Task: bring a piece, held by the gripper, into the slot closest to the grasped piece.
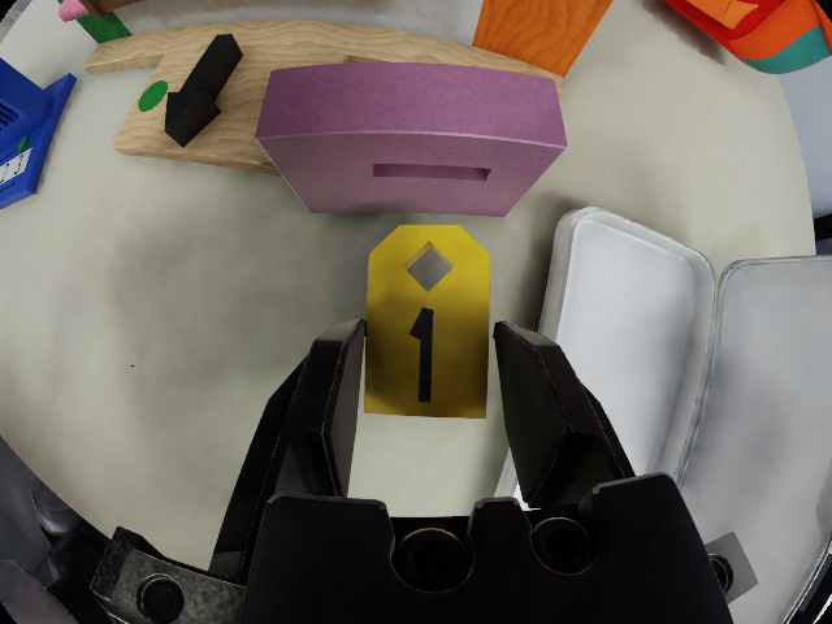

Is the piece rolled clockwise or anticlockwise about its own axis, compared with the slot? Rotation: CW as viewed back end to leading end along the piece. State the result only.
Anticlockwise

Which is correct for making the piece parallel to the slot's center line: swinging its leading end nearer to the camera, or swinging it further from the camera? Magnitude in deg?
Nearer, 1 deg

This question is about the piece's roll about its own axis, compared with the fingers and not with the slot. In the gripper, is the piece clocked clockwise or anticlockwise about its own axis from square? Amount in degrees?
Anticlockwise, 9 deg

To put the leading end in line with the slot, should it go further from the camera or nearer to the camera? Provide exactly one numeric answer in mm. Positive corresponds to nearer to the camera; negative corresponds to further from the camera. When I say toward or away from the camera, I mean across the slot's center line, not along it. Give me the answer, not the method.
2.8

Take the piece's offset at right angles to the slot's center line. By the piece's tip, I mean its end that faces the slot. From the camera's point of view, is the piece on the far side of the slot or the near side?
The far side

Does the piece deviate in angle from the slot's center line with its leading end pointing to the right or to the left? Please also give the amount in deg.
Right, 1 deg

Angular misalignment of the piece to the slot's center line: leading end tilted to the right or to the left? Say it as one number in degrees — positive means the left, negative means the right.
-1

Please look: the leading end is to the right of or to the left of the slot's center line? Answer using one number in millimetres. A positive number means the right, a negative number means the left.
-0.2

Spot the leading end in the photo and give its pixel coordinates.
[430, 228]

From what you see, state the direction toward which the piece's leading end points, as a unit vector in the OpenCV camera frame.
[0.03, -1.00, 0.07]

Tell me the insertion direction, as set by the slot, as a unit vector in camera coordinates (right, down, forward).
[0.01, -1.00, 0.06]

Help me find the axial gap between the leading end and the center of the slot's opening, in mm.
18.2 mm

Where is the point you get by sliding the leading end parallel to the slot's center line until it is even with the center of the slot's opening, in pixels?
[430, 175]

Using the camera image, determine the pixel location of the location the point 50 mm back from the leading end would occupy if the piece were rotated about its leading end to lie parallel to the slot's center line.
[428, 391]

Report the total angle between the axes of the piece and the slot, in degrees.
1 deg
